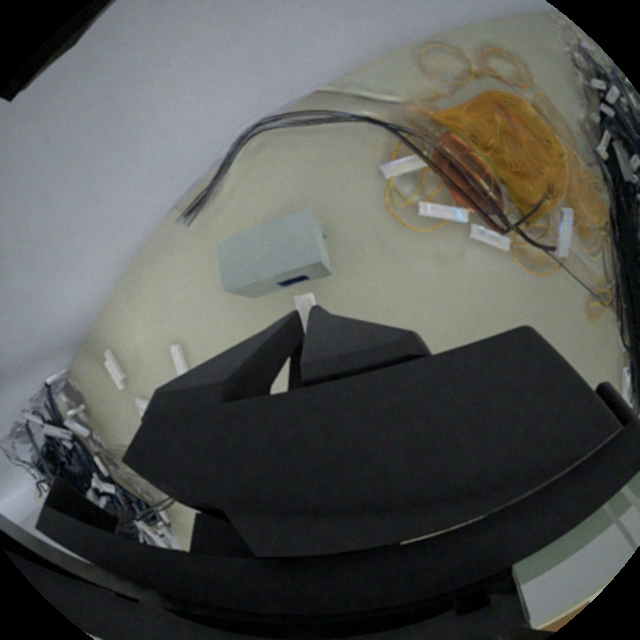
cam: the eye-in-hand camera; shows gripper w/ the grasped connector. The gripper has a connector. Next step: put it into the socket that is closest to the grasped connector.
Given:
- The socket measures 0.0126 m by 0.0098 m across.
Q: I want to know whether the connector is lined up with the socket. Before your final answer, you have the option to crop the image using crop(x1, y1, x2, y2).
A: crop(250, 250, 350, 350)
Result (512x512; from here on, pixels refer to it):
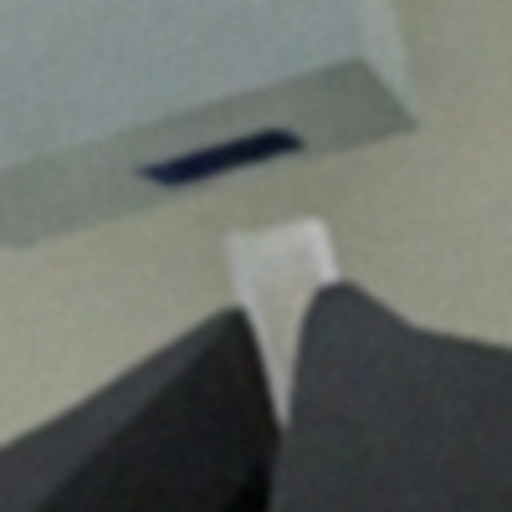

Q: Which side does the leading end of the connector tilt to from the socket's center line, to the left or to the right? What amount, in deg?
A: left, 0.1°

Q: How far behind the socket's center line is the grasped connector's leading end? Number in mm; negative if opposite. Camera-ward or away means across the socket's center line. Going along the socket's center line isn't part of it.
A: -1.6

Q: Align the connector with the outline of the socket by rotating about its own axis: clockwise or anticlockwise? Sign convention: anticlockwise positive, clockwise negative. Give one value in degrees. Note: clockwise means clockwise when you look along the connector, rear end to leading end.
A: -9.8

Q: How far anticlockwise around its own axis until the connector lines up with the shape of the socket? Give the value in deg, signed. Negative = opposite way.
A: -9.8

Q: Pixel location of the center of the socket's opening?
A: [223, 158]

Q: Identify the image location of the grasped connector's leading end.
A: [272, 225]

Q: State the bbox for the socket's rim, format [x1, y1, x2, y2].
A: [138, 127, 304, 186]

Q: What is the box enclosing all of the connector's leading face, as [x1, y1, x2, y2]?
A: [224, 211, 319, 238]

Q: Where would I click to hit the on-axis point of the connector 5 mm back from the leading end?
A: [286, 281]

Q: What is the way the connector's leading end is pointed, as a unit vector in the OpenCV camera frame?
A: [-0.24, -0.97, 0.07]

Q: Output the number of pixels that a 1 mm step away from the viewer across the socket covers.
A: 2.7

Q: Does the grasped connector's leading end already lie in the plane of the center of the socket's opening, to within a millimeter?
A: no

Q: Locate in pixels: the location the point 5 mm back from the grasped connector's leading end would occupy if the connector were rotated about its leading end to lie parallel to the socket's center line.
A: [286, 281]

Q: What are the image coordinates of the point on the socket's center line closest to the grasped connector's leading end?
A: [241, 236]

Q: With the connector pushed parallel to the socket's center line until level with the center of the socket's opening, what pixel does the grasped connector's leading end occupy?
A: [253, 147]

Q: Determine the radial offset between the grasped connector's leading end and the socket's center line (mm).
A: 3.2 mm
